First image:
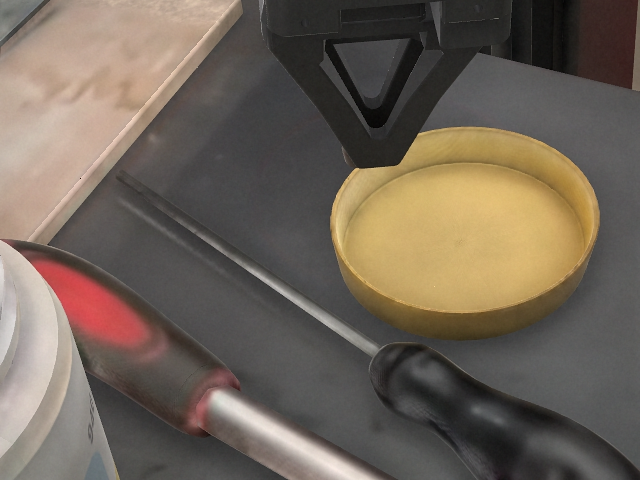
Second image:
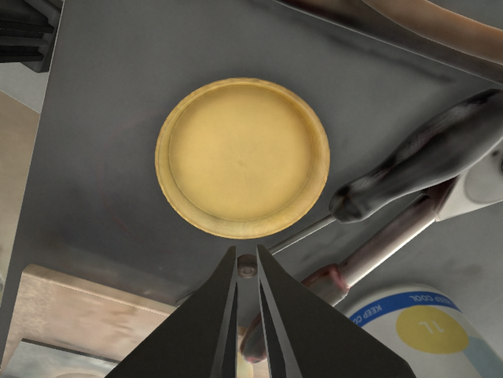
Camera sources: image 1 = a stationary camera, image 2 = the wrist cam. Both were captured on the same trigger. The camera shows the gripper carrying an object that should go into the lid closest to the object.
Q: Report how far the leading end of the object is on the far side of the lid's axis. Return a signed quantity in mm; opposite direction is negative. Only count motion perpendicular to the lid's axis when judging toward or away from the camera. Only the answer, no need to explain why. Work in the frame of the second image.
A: 32

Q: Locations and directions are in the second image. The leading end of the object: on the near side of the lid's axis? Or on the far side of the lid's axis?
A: far side

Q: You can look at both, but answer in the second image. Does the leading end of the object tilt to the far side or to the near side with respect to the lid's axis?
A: near side
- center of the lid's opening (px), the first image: [463, 214]
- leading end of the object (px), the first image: [362, 157]
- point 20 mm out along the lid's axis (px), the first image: [461, 171]
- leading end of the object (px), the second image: [247, 260]
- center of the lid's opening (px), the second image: [244, 172]
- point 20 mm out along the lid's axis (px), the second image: [245, 190]
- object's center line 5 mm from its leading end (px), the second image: [247, 269]
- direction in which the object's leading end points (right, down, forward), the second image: [-0.06, -0.60, 0.80]
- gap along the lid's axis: 31 mm
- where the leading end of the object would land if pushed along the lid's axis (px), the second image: [245, 221]
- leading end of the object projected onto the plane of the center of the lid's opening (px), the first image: [369, 224]
